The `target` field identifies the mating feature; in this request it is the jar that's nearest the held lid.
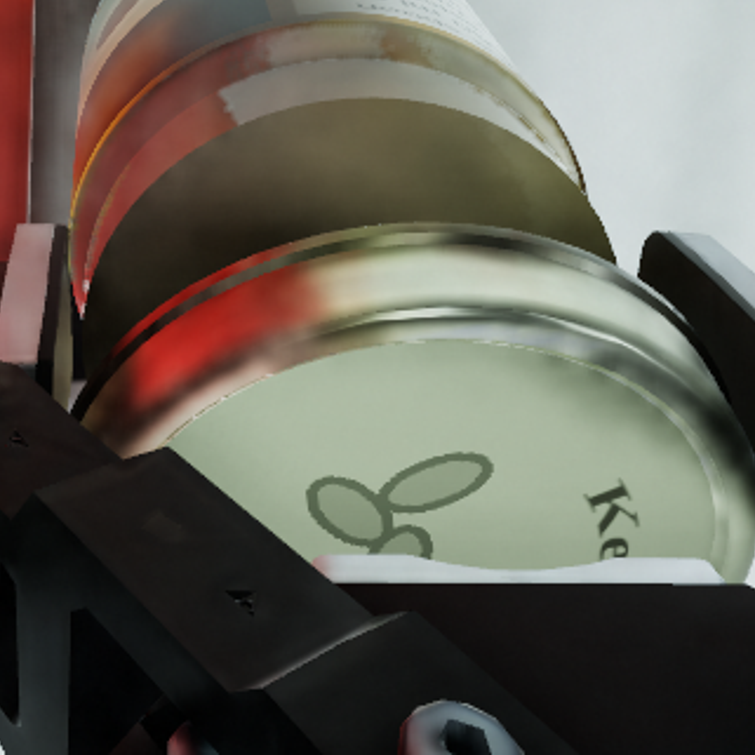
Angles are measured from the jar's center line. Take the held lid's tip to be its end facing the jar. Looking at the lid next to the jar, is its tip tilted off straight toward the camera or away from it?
Its tip is tilted off toward the camera.

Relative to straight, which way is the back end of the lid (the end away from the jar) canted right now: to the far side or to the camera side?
Far side

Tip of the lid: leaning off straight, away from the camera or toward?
Toward

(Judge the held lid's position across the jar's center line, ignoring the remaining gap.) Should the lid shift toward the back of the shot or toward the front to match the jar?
Toward the front

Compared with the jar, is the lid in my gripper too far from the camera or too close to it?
It's too far from the camera.
